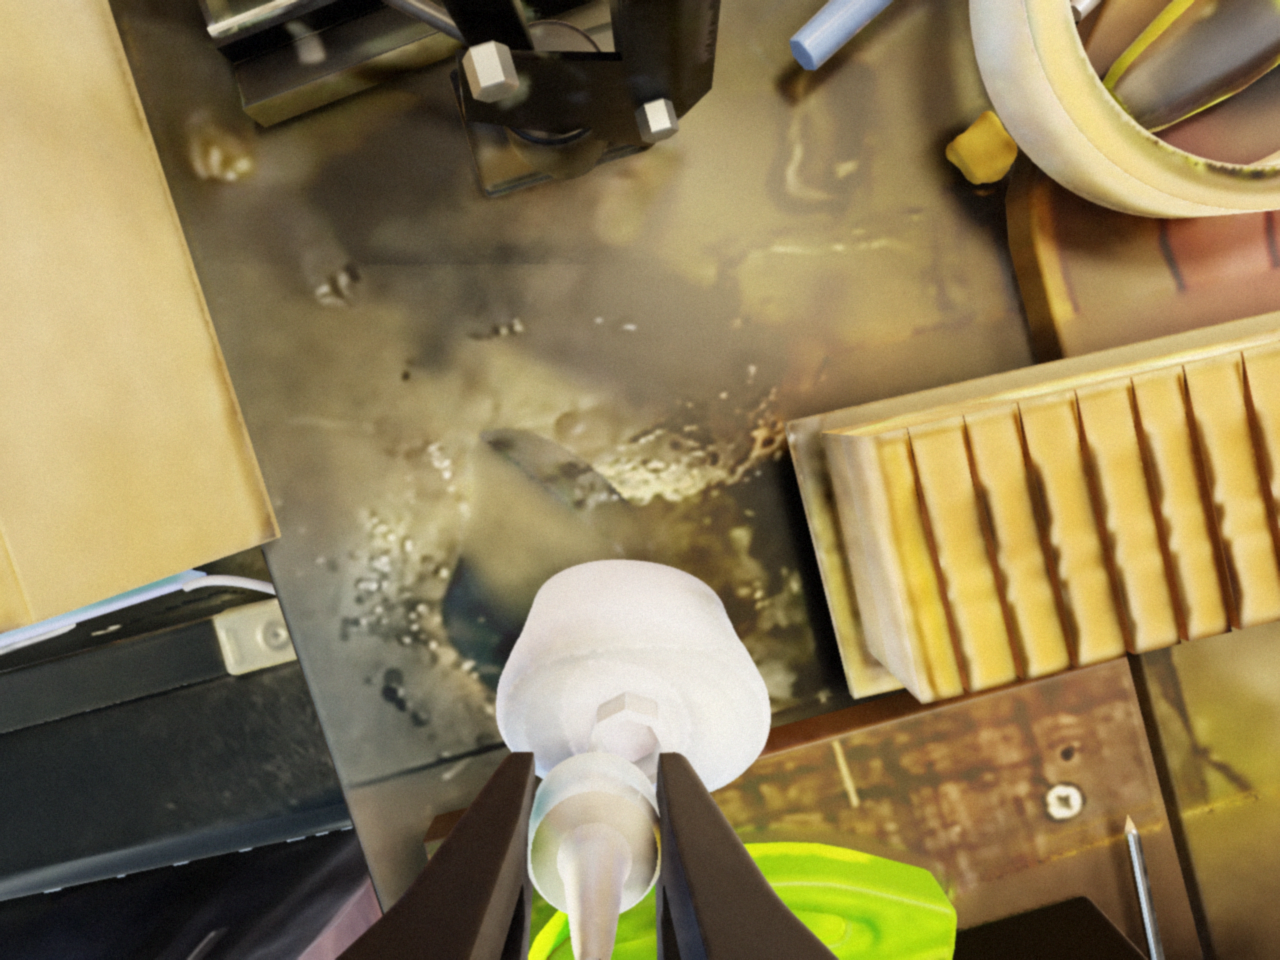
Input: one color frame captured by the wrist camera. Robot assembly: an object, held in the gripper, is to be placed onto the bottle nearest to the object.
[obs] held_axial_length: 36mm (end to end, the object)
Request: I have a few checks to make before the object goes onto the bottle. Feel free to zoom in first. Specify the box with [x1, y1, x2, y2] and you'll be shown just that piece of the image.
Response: [420, 580, 800, 960]
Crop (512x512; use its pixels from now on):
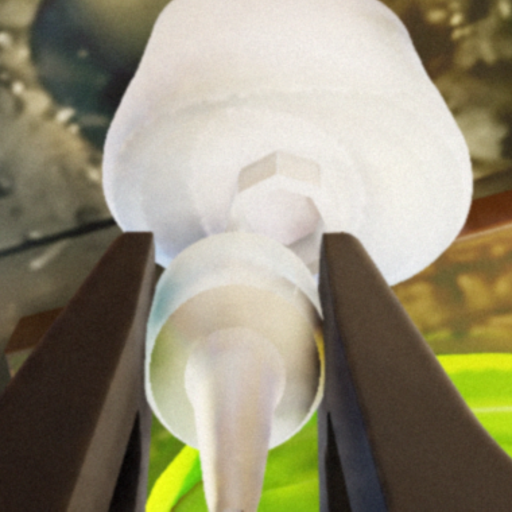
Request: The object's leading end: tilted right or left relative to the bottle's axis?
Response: Left
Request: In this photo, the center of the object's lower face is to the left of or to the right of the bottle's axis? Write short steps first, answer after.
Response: Leading end at (236, 319), bottle at (282, 231)
Gap along the axis ≈ 13.7 mm
Pushed straight on, it lands at (241, 258)
Its miss has a component of 39.7 px left
Scale that way ≈ 9.45 px/mm
Offset = 39.7 / 9.45 = 4.2 mm
Final answer: Left
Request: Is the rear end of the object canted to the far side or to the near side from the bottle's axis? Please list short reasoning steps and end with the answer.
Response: If it were straight, the object would be seen about 26° from end-on
It's seen about 20° from end-on
Its rear end leans 26 - 20 = 6° to the near side, so its leading end points to the far side
Final answer: Near side
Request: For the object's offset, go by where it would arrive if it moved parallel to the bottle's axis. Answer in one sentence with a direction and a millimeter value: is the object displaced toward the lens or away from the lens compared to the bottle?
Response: It is displaced 3.1 mm away from the lens.
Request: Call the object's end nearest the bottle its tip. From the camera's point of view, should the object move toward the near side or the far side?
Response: Toward the near side.
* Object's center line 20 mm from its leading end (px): (234, 416)
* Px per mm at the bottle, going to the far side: 9.2
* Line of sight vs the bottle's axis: 22 deg
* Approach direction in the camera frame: [-0.01, -0.08, 1.00]
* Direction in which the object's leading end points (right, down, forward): [-0.04, 0.02, 1.00]
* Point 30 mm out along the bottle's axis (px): (281, 378)
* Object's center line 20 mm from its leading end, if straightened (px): (225, 440)
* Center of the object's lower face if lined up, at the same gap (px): (282, 288)
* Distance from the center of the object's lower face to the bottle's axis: 5.2 mm
